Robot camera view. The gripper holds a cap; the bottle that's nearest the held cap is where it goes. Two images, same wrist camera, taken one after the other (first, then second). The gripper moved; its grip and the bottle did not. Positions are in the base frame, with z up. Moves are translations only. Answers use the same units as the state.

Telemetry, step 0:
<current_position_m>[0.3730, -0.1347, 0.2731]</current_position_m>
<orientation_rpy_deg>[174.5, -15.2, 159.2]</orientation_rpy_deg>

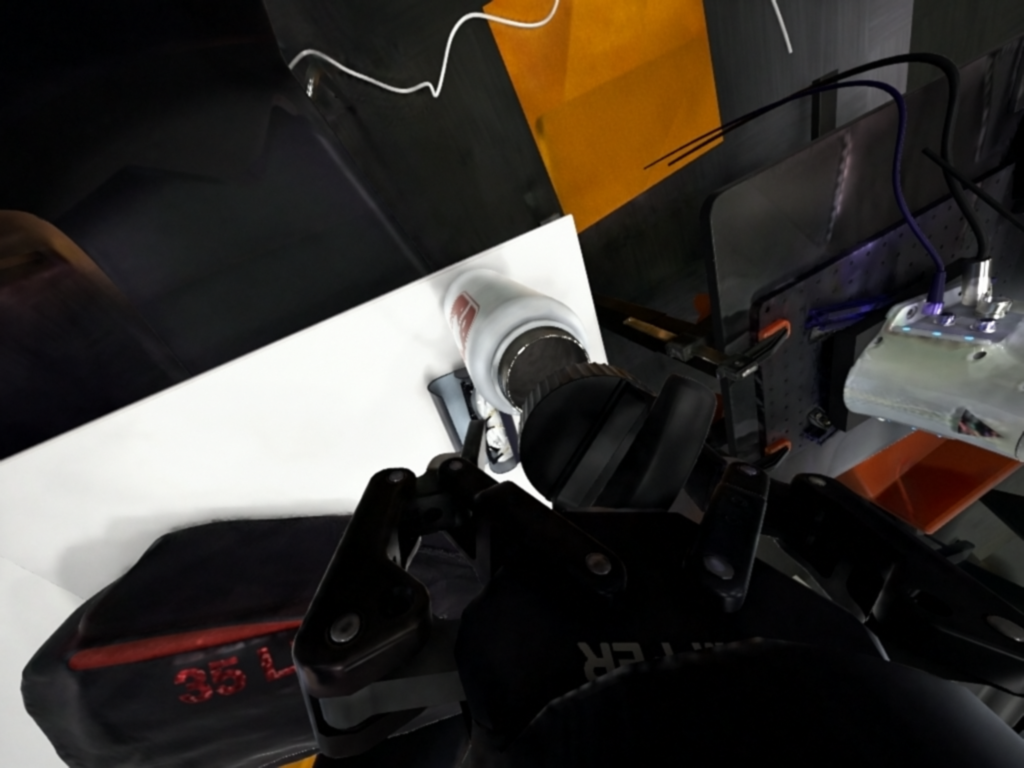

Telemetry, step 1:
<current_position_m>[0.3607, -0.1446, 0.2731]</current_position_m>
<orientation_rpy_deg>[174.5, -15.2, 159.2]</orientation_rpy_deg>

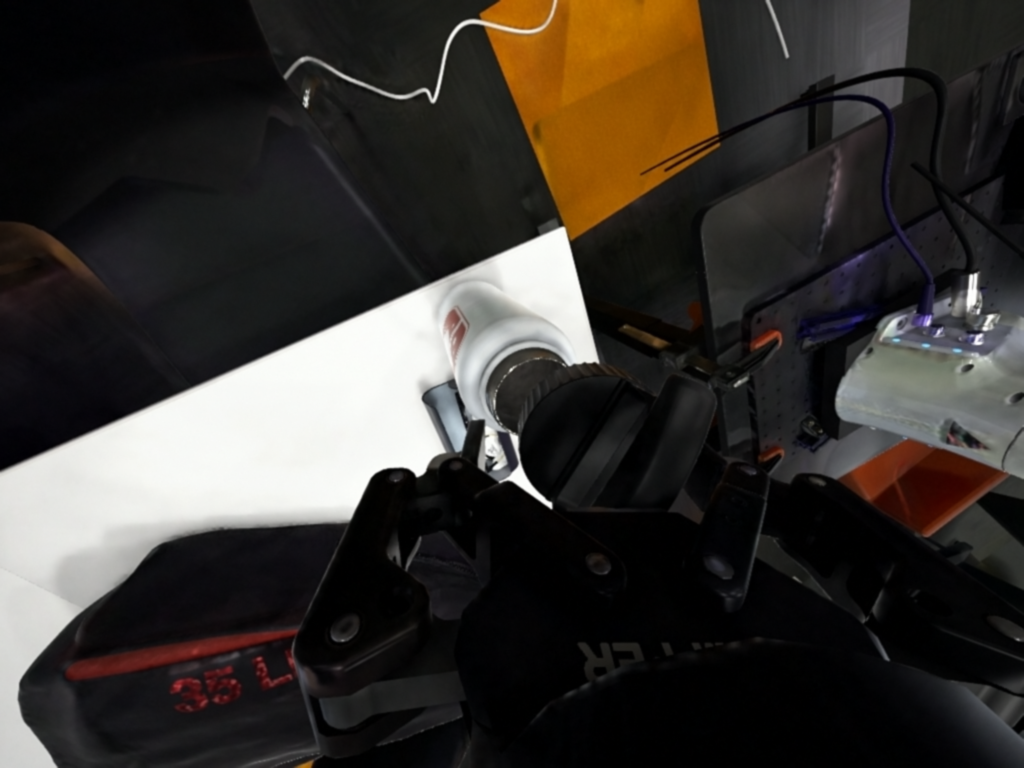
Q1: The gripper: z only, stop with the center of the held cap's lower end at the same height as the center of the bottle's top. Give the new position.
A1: [0.3607, -0.1446, 0.2255]

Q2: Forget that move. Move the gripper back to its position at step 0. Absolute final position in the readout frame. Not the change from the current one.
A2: [0.3730, -0.1347, 0.2731]
